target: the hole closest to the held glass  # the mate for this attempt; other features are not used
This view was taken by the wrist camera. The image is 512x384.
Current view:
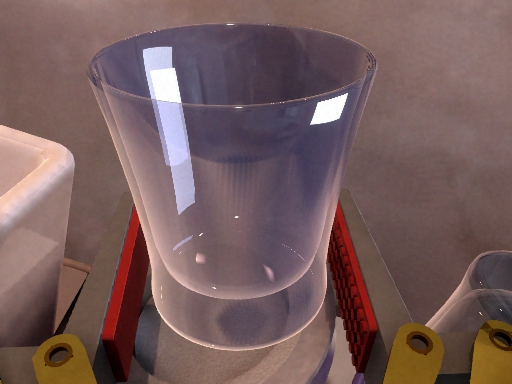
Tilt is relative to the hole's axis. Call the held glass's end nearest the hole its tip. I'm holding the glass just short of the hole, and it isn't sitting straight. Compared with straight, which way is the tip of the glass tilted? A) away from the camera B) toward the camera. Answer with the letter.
B
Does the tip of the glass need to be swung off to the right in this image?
Yes.
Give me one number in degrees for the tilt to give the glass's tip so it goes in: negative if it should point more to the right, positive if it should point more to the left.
-9°
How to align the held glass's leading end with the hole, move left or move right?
left
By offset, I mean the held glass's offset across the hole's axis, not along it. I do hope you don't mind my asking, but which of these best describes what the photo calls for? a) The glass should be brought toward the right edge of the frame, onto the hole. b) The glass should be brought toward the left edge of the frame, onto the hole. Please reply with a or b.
b
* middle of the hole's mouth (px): [207, 306]
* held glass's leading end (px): [239, 282]
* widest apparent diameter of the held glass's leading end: 170 px
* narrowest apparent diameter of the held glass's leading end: 122 px
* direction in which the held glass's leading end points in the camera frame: [0.00, 0.84, 0.54]
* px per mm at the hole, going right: 2.6
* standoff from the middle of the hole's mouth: 12.6 mm
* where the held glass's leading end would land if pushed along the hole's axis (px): [244, 302]
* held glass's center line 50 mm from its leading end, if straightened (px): [214, 178]
